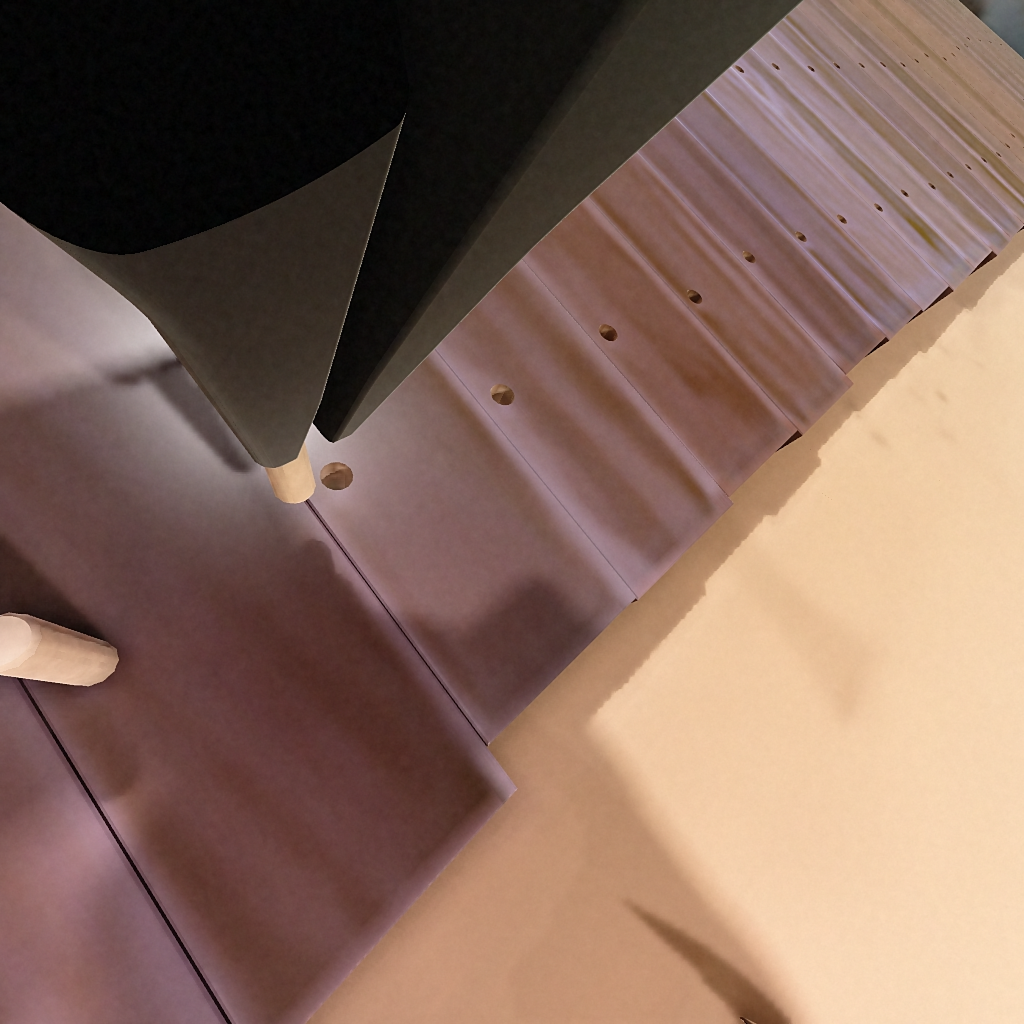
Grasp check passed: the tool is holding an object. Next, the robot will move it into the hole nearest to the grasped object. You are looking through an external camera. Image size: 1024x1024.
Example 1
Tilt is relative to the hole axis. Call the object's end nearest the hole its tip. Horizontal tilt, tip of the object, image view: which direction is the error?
Right
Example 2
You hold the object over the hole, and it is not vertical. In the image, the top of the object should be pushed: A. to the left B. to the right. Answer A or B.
B
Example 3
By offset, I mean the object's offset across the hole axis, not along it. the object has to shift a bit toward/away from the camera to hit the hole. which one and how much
away, 6.9 mm
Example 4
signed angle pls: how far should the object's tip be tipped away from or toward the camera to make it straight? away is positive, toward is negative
+14°
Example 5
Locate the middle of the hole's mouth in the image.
[336, 476]
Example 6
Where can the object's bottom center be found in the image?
[295, 490]
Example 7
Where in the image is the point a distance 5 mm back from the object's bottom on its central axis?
[288, 467]
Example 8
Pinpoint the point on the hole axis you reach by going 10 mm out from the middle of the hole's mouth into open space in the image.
[336, 447]
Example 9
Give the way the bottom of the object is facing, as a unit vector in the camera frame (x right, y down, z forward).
[-0.17, 0.58, 0.80]
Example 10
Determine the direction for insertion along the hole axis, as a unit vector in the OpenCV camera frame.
[-0.33, 0.38, 0.86]
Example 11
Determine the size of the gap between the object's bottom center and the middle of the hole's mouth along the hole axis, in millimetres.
9.6
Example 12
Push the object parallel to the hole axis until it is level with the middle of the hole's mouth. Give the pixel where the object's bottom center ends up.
[300, 515]
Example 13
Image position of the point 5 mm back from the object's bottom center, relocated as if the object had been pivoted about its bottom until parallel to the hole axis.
[293, 474]
